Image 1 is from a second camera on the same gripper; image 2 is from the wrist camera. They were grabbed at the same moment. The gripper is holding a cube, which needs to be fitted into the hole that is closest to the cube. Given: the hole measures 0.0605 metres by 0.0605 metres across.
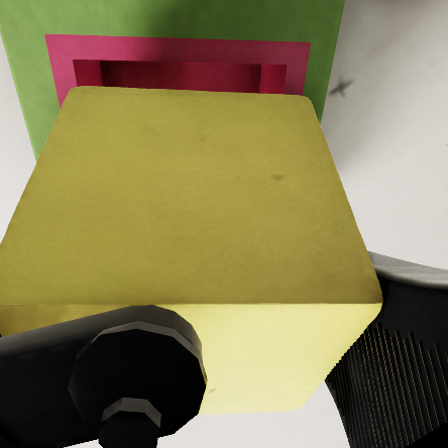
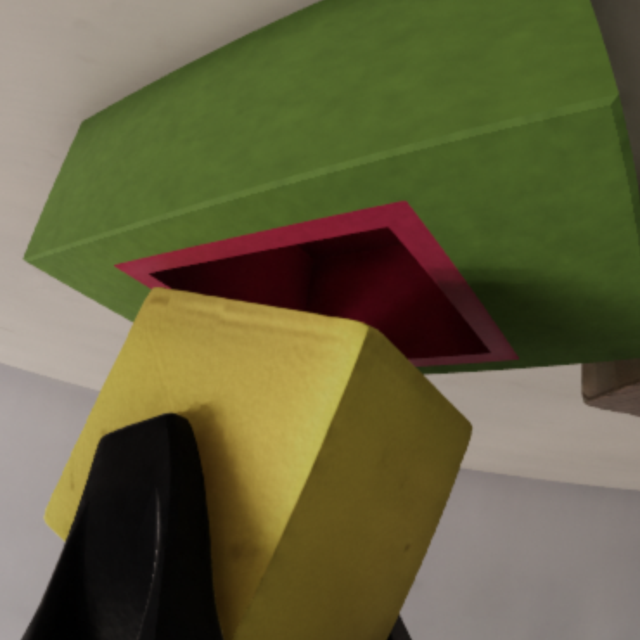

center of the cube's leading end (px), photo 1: (192, 180)
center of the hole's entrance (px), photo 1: (184, 161)
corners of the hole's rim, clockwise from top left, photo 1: (71, 59), (287, 64), (265, 233), (104, 237)
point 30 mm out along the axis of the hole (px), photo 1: (186, 209)
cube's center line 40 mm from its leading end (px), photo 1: (190, 291)
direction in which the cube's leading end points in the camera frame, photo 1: [-0.05, -0.76, 0.65]
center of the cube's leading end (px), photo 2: (319, 359)
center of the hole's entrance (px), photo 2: (328, 315)
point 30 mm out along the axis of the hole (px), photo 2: (306, 443)
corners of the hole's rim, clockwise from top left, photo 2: (147, 273), (387, 225), (492, 353), (294, 365)
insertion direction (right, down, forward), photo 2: [0.21, -0.88, 0.42]
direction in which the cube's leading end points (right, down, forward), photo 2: [0.40, -0.87, 0.28]
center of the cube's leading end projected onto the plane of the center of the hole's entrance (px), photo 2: (326, 320)
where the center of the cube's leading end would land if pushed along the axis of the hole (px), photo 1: (191, 166)

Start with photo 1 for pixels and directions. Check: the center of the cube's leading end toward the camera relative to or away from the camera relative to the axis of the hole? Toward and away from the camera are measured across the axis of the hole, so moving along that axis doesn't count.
away

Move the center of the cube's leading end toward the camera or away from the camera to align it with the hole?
toward

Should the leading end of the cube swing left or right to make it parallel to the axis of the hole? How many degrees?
left, 2.8 degrees

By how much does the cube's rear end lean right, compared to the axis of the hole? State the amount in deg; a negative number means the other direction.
-2.8

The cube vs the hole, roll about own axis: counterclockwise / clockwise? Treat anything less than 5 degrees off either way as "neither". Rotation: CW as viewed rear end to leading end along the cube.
neither

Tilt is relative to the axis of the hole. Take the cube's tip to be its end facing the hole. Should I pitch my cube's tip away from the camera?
Yes.

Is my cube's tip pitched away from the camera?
No.

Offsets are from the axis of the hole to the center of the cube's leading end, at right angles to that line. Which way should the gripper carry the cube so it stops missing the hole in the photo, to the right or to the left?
It should carry it to the left.
